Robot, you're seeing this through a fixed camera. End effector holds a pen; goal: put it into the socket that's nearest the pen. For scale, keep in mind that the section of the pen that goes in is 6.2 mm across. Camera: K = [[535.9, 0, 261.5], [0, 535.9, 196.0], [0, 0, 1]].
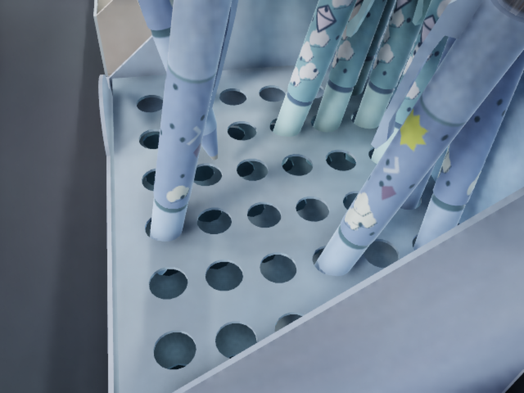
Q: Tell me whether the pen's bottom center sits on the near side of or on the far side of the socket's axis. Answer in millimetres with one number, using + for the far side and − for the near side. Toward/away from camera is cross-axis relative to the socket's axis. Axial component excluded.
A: +2.3

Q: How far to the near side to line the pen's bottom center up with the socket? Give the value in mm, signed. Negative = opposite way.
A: +2.3

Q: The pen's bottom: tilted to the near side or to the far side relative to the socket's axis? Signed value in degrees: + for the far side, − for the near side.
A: -4.9

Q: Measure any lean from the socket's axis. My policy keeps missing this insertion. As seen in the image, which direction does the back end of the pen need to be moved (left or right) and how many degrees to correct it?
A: Right, 14.7 degrees
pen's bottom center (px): (215, 158)
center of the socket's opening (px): (206, 174)
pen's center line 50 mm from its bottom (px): (168, 29)
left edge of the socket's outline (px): (189, 175)
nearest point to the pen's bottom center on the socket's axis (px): (205, 162)
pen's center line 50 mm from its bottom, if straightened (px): (211, 30)
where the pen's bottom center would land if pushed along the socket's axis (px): (215, 169)
